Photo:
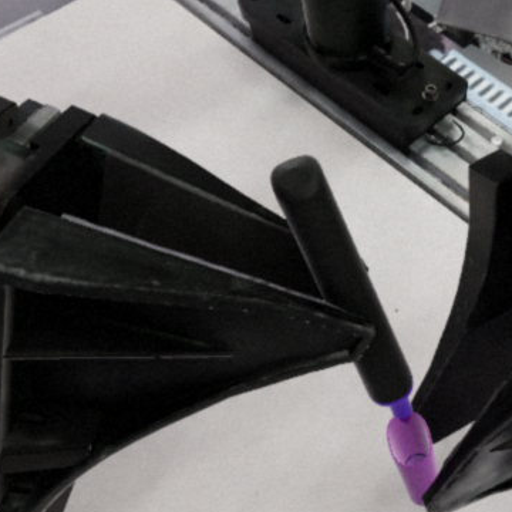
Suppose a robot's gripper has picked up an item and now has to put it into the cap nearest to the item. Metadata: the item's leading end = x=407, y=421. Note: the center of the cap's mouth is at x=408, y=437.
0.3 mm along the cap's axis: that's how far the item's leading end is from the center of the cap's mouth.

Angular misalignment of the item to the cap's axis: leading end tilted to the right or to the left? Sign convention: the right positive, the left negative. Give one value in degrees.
+4.3
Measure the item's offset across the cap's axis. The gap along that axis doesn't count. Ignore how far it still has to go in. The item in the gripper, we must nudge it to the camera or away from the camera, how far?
To the camera, 7.8 mm.
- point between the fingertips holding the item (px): x=349, y=330
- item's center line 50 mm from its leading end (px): x=364, y=327
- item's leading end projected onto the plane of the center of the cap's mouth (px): x=407, y=421
